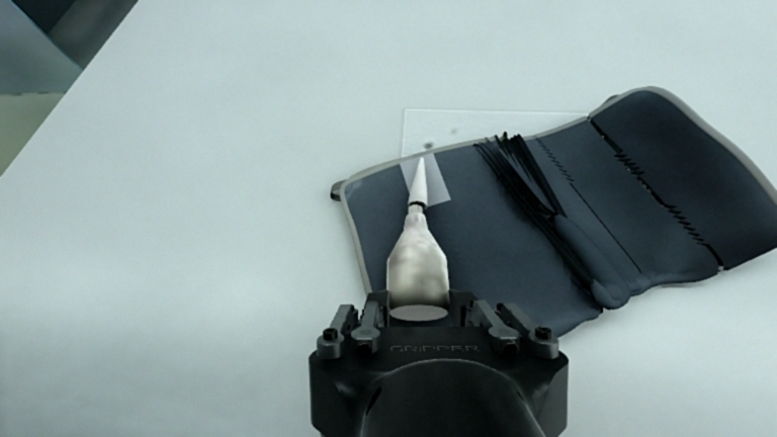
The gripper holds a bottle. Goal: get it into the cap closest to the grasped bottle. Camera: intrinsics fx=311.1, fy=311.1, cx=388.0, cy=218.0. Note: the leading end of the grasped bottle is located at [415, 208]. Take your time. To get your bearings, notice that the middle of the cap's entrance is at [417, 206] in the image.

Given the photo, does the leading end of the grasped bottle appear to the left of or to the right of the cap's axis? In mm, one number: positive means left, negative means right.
+2
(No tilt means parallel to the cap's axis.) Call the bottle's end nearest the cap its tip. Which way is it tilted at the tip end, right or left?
left
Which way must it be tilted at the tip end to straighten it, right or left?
right
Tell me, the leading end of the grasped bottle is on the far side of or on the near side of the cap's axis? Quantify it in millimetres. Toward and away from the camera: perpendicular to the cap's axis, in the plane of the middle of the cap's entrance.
2 mm to the far side
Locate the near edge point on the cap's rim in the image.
[417, 201]
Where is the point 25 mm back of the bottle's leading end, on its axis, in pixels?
[416, 235]
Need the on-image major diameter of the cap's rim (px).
16
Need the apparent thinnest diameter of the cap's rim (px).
9
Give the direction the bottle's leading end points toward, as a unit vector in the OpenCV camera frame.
[0.02, -0.85, 0.53]
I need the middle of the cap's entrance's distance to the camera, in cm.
25.5 cm
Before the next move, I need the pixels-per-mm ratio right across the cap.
1.2
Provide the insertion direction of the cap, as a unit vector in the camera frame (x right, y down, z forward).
[0.12, -0.86, 0.50]
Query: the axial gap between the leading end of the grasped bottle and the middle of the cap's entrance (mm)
1
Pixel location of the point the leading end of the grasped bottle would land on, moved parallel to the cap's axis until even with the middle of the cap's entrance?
[415, 207]
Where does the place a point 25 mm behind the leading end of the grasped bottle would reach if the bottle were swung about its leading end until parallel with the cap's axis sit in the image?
[412, 235]
